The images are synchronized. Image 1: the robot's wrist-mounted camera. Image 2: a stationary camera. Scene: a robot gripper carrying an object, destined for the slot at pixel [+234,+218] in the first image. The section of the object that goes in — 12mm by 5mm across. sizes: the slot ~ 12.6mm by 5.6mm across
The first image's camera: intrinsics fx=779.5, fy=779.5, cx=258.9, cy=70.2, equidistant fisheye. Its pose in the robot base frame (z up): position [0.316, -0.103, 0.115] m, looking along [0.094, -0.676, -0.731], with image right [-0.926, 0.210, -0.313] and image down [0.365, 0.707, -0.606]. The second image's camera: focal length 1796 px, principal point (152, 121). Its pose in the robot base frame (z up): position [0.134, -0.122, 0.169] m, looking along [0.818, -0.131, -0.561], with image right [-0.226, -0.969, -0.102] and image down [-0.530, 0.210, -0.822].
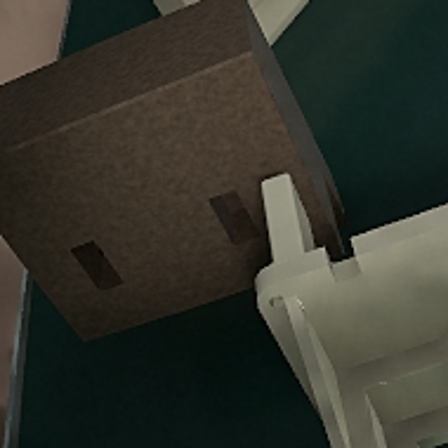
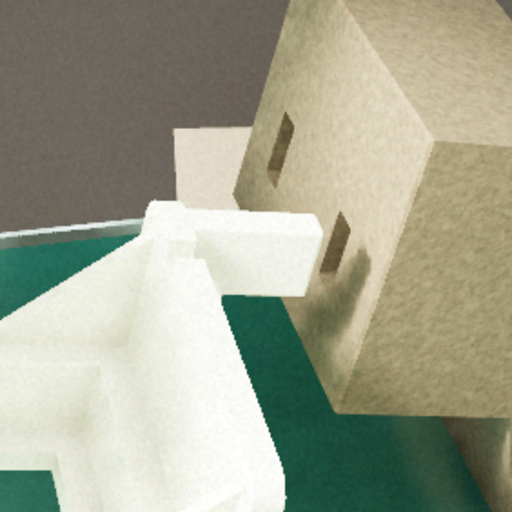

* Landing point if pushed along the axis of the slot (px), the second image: (372, 259)
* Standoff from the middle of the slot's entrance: 9.9 mm
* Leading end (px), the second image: (310, 255)
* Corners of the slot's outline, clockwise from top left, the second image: (339, 209), (351, 230), (328, 296), (317, 274)
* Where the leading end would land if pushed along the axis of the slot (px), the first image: (278, 168)
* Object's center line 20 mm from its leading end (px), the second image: (179, 251)
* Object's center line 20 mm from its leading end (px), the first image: (300, 284)

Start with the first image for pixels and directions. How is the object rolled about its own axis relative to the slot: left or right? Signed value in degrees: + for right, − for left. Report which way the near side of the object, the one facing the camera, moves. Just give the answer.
2

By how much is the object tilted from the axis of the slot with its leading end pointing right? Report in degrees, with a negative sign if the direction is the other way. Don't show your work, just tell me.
0

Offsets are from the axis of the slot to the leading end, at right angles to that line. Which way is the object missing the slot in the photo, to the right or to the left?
It's missing it to the right.

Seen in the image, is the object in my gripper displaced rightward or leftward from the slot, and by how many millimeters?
Rightward, 9.4 mm

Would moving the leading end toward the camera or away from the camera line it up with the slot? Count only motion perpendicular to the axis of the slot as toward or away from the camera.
Away

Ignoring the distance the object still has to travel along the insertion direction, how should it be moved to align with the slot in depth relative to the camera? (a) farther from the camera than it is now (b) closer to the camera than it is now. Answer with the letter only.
a
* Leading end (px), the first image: (285, 201)
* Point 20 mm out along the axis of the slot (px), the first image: (242, 291)
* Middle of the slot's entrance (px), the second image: (334, 252)

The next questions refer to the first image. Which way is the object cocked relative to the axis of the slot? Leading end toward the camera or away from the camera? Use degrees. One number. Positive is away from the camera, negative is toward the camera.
-2
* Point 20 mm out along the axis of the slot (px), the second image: (213, 246)
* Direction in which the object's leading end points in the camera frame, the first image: [-0.09, -0.50, 0.86]
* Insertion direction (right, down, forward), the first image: [-0.09, -0.47, 0.88]

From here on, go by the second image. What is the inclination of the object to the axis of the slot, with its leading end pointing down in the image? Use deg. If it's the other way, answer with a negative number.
-1

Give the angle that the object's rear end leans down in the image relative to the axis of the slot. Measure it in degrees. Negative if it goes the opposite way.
1

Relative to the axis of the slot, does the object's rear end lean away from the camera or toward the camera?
Away

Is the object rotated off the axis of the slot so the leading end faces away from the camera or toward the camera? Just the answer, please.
Toward
